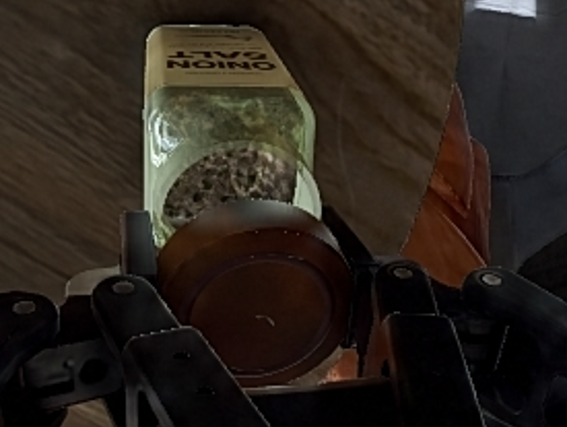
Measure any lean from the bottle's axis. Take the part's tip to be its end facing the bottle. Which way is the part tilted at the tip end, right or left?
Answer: Left
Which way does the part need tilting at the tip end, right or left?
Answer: Right
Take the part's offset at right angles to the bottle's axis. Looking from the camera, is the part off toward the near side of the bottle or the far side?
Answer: Far side
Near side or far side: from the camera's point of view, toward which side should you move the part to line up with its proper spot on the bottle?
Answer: Near side
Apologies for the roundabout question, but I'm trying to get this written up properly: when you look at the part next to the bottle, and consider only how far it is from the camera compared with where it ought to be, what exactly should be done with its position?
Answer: Move it closer to the camera
